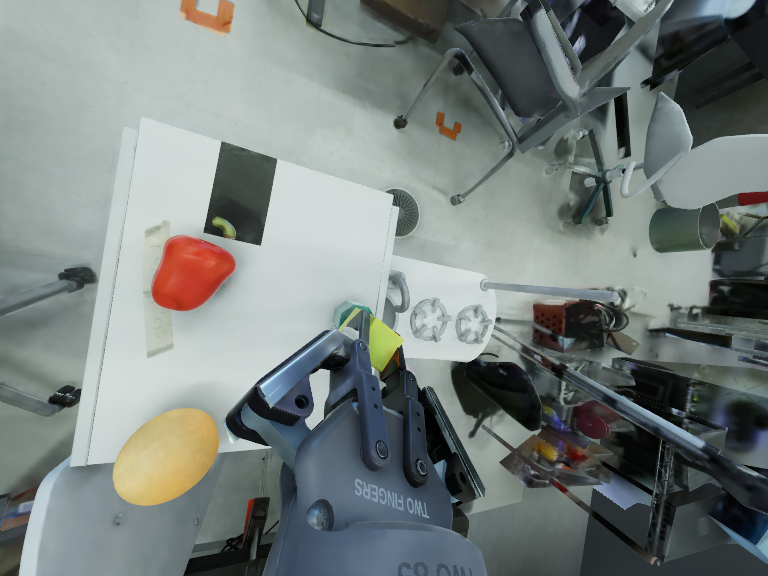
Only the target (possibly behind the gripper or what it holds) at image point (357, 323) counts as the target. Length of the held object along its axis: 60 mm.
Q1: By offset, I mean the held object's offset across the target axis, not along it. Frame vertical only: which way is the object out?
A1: Toward the bottom

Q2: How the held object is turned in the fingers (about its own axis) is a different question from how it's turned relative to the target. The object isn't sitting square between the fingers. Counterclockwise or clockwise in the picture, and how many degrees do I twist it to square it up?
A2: Counterclockwise, 5°

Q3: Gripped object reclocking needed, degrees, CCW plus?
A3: +5°

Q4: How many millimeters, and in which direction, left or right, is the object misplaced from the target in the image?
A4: 2.7 mm, left

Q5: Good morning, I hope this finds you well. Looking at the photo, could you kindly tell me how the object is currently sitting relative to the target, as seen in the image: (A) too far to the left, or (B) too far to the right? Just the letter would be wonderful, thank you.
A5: A

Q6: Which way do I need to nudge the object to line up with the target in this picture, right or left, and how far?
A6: Right, 2.7 mm
